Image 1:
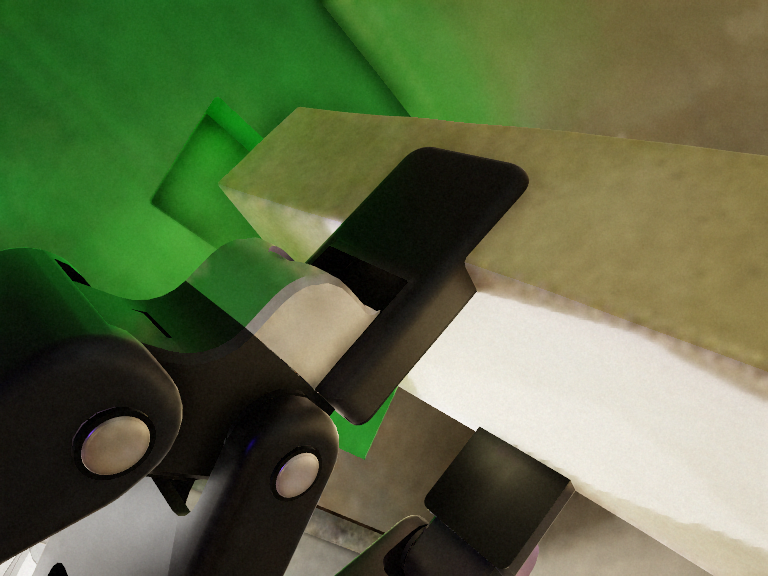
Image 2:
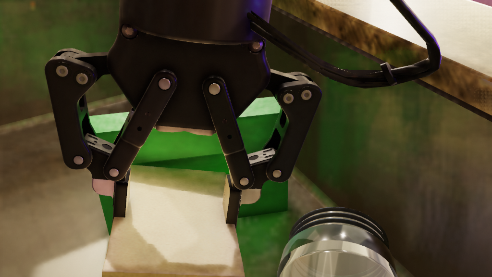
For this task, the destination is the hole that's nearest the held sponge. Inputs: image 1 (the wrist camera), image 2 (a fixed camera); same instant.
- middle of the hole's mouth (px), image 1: x=297, y=238
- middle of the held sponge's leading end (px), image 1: x=335, y=254
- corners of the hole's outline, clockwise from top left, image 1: x=216, y=94, x=398, y=263, x=357, y=345, x=147, y=201
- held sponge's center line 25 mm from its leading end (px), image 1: x=407, y=284
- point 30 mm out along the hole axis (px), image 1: x=384, y=252
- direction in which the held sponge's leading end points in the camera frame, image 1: [-0.66, -0.29, 0.69]
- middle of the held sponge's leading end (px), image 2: x=175, y=182
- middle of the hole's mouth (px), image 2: x=181, y=173
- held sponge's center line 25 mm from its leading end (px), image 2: x=175, y=201
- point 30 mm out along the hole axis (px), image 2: x=183, y=200
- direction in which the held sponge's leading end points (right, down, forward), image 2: [-0.12, -0.41, 0.91]
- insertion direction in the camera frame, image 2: [-0.15, -0.53, 0.83]
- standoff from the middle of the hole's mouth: 10 mm
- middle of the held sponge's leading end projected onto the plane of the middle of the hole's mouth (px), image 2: x=175, y=174
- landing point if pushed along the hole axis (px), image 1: x=308, y=249
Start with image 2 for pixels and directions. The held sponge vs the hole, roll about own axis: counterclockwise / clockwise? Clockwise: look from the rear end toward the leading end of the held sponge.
clockwise
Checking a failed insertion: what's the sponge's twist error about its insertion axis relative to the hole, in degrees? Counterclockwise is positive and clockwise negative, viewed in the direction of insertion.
-12°
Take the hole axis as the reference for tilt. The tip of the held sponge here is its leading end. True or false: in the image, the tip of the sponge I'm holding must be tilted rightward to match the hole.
False
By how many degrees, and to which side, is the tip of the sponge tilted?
2° to the right
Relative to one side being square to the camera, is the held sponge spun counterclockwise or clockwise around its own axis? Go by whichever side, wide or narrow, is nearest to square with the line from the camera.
clockwise
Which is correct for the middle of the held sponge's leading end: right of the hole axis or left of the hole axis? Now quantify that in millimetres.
4 mm left
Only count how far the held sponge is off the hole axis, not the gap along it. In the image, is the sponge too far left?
Yes
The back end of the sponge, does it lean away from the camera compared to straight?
No
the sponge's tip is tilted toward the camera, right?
no
